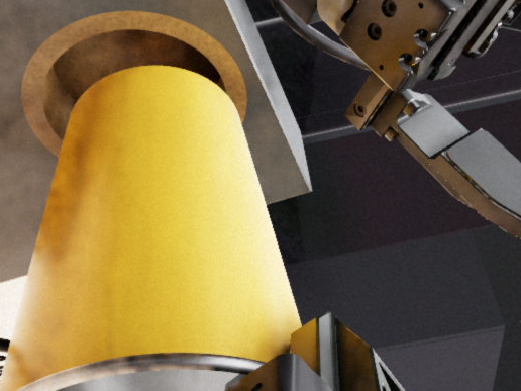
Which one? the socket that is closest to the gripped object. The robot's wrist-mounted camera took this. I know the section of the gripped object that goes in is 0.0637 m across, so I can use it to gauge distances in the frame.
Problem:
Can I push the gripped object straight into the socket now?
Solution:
Not yet. Shift the gripped object 7.0 mm left and 2.8 mm to the near side. Then push it straight in.
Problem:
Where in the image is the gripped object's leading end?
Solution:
(155, 129)
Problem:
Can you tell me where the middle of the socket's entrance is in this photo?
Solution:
(136, 105)
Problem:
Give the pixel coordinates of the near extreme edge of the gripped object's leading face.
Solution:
(158, 62)
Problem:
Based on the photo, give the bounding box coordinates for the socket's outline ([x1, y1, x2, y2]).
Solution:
[42, 29, 226, 169]
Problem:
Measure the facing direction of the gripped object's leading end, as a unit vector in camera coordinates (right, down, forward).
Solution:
[-0.10, -0.70, 0.71]
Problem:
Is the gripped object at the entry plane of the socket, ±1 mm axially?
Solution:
no
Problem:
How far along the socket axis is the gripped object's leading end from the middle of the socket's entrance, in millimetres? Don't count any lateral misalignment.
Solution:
8.8 mm
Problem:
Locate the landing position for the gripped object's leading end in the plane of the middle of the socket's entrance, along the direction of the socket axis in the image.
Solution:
(155, 112)
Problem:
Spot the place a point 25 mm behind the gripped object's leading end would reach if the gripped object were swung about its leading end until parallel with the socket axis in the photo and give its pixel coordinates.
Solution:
(154, 181)
